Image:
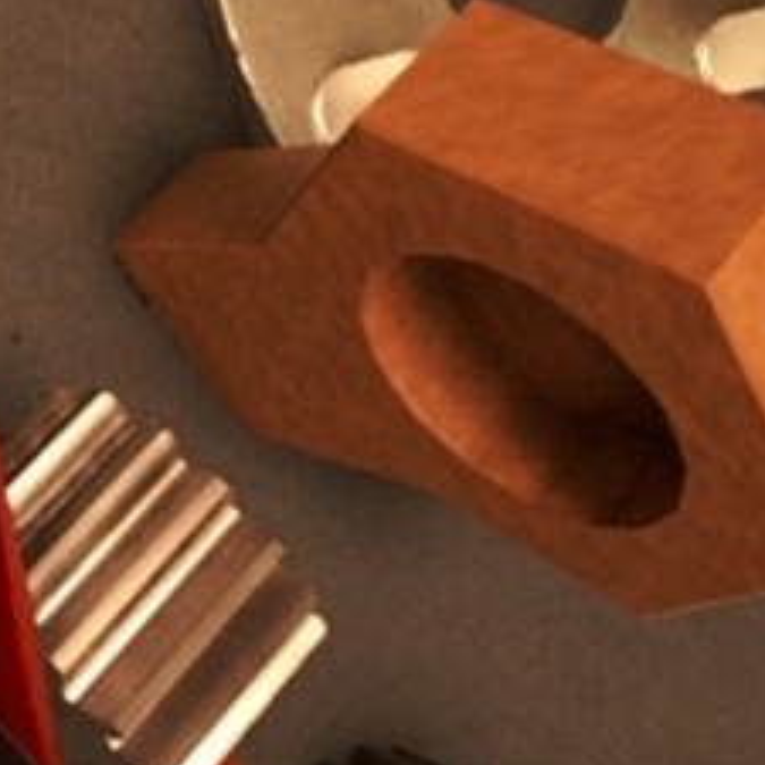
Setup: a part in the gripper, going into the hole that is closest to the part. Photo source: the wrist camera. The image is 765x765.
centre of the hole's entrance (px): (512, 396)
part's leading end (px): (179, 514)
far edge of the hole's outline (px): (452, 451)
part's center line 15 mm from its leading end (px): (91, 611)
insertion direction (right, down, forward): [0.65, -0.66, 0.37]
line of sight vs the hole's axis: 61°
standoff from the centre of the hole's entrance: 34.5 mm
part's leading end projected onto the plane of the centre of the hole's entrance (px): (360, 315)
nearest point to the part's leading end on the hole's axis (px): (330, 617)

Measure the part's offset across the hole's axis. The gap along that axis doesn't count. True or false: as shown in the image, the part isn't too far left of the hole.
False

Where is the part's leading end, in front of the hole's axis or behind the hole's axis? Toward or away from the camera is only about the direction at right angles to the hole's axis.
behind

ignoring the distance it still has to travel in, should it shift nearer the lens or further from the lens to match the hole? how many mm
nearer the lens, 9.1 mm
